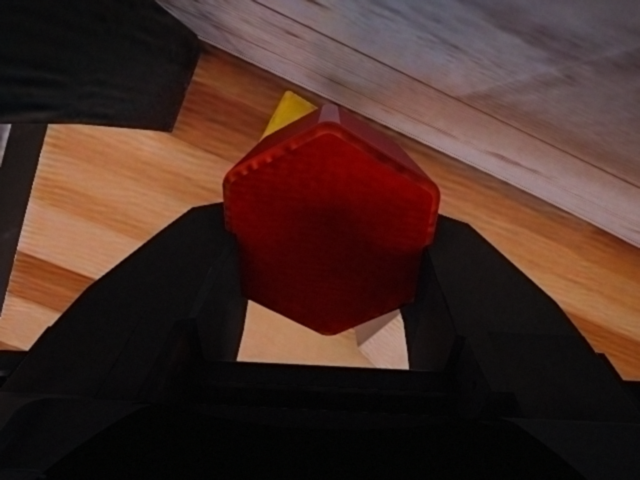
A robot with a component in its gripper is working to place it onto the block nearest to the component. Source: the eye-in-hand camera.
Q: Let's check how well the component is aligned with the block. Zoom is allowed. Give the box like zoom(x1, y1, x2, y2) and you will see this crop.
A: zoom(180, 20, 460, 300)
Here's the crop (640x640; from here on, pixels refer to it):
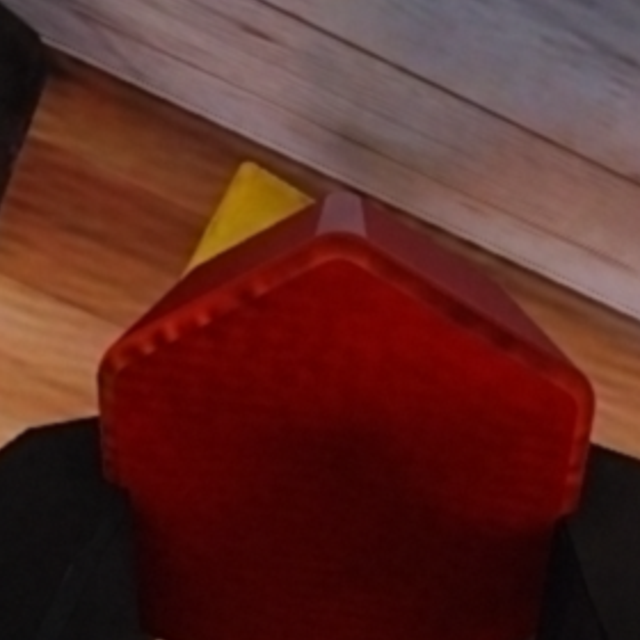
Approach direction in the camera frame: [0.00, -0.27, 0.96]
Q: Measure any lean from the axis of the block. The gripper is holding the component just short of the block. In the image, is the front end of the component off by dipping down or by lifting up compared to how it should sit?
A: up
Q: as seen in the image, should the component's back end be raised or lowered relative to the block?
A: it should be raised.
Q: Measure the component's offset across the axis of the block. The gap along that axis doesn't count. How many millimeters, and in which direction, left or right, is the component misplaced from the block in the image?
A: 6.8 mm, right
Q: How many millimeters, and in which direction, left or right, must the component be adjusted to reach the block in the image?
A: 6.8 mm, left
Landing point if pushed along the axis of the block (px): (340, 367)
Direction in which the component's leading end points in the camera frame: [0.03, -0.40, 0.92]
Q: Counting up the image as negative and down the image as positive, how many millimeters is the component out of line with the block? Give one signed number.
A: +5.6 mm
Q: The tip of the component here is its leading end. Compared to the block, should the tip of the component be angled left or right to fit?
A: Left.
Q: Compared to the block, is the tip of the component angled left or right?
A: Right.
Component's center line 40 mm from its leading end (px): (338, 506)
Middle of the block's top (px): (286, 323)
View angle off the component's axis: 15°
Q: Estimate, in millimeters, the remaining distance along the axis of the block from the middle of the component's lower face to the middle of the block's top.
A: Can't tell exactly from nearly end-on: roughly 1 to 14 mm. A look from the side would settle it.
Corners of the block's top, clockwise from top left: (243, 159), (440, 278), (326, 472), (136, 367)
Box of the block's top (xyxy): [136, 159, 440, 472]
